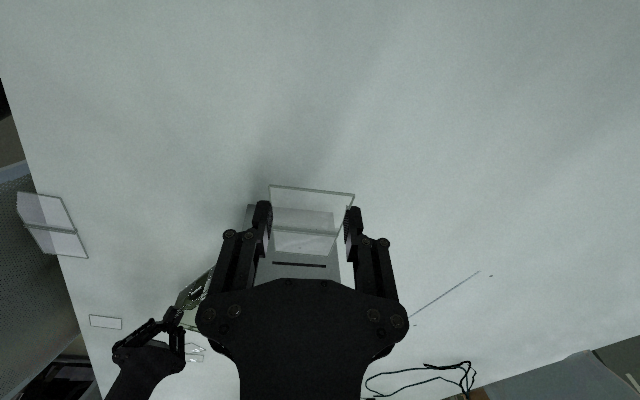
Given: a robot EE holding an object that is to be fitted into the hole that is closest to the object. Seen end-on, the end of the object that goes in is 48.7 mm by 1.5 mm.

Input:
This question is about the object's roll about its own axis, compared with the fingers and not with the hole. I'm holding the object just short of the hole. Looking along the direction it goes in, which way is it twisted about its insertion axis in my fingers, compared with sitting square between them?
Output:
Clockwise
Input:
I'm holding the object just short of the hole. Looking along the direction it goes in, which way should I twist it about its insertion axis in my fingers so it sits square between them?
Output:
Counterclockwise
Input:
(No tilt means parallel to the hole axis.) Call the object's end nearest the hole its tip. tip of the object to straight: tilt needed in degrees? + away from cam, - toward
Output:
-18°
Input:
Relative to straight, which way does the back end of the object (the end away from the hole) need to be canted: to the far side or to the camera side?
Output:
Far side
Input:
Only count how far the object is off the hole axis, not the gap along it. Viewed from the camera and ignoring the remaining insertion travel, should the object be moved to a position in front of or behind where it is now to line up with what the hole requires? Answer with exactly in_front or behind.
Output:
in_front
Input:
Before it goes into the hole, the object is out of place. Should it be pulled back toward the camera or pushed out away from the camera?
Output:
Pulled back
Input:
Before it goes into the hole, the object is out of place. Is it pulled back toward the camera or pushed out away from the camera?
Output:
Pushed out
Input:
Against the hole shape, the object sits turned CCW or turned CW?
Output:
CW
